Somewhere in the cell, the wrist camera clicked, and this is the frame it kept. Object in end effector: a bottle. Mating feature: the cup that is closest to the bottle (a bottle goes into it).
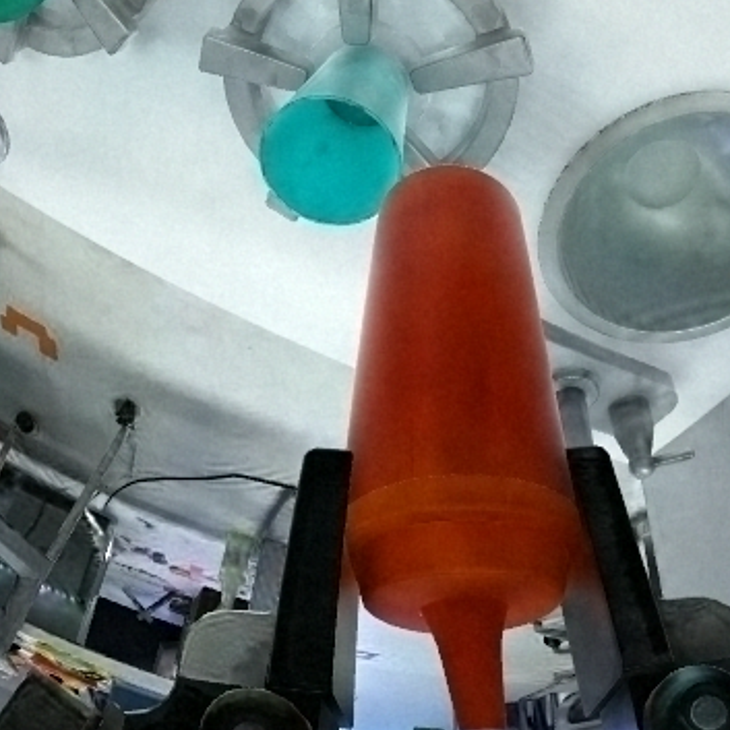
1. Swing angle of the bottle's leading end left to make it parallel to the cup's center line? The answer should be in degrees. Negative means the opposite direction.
-2
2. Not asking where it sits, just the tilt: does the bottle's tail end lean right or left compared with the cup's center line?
Right
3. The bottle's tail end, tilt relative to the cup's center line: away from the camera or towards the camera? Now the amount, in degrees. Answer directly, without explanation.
1 deg away
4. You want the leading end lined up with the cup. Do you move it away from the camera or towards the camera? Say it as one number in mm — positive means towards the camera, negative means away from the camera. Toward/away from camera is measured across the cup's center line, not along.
-22
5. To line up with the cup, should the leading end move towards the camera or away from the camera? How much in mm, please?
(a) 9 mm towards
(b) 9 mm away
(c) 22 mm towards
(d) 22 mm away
d
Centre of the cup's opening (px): (328, 164)
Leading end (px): (449, 223)
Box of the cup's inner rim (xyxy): [262, 100, 397, 222]
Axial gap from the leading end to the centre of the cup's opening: 46 mm
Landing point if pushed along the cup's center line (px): (456, 137)
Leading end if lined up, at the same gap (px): (291, 251)
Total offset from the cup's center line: 43 mm
